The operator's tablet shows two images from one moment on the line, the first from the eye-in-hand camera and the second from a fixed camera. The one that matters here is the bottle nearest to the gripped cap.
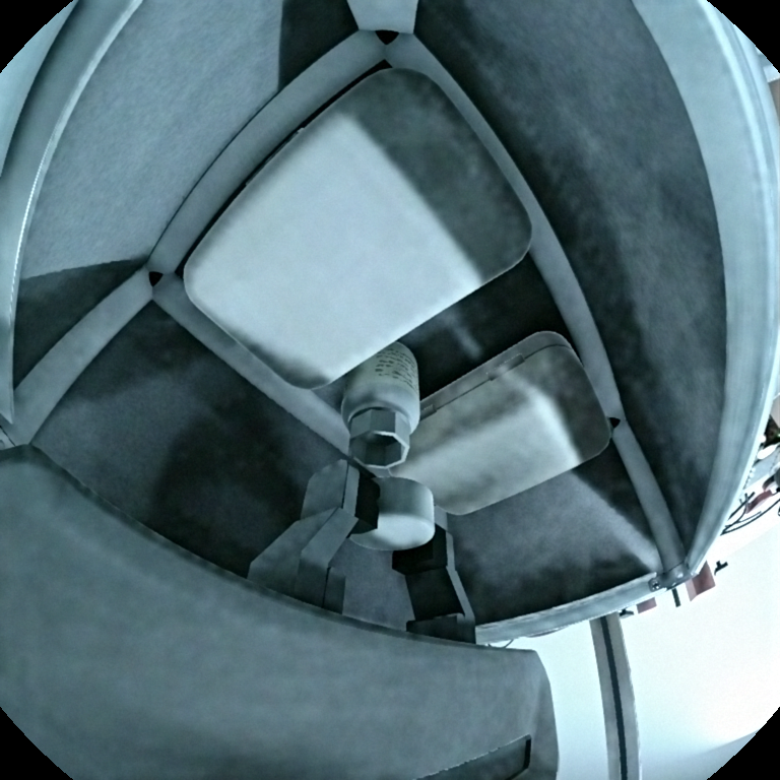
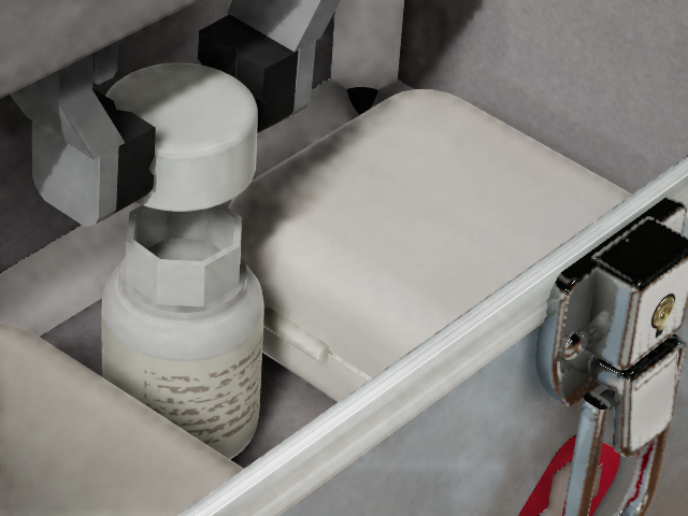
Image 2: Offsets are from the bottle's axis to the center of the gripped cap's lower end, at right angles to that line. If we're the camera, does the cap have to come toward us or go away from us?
away from us

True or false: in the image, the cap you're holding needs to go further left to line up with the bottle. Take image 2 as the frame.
False

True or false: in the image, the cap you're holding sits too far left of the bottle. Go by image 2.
True

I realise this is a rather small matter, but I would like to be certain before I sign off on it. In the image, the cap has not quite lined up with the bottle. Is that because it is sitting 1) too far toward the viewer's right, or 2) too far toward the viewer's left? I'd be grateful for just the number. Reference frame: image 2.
2
